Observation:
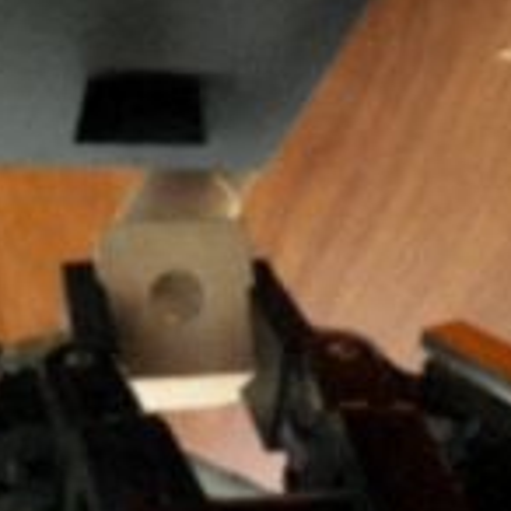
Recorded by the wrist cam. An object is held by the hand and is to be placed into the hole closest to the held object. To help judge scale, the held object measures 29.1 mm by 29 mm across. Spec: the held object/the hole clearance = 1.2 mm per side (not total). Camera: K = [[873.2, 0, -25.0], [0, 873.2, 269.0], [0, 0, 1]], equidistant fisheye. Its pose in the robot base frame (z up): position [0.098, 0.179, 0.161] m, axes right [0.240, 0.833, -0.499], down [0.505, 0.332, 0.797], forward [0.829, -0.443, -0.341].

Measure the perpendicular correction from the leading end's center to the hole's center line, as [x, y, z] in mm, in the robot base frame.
[-0.5, -0.2, 0.2]

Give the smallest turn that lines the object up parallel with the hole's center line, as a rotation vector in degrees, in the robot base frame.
[0, 0, 0]

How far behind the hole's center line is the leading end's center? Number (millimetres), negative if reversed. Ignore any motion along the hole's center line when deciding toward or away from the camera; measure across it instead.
0.5

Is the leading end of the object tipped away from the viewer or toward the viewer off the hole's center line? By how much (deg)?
0°

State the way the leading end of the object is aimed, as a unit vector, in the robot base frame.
[-0.19, -0.46, -0.87]

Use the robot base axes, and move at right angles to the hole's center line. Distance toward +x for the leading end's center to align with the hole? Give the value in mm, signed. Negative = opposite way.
-0.5

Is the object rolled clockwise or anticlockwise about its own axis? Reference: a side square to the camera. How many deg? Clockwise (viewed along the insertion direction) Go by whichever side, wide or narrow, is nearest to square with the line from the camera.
clockwise, 6°

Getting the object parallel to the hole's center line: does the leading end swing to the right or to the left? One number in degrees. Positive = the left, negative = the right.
0

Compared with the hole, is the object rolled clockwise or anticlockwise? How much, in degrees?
anticlockwise, 7°

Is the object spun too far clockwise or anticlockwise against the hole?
anticlockwise

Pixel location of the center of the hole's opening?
[152, 111]

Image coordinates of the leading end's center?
[165, 247]

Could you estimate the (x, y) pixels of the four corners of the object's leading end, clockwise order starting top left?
[94, 221], [247, 215], [225, 268], [93, 274]

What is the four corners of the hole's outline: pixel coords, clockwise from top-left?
[88, 68], [240, 74], [205, 147], [73, 144]

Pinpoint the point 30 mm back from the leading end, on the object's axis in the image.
[175, 393]

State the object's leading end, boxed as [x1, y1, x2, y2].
[93, 215, 247, 274]

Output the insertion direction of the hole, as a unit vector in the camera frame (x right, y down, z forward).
[0.01, -0.94, 0.35]

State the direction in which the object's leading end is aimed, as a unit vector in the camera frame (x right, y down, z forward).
[0.00, -0.94, 0.35]

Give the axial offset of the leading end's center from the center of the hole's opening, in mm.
31.4 mm

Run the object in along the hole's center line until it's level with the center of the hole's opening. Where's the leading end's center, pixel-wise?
[153, 112]
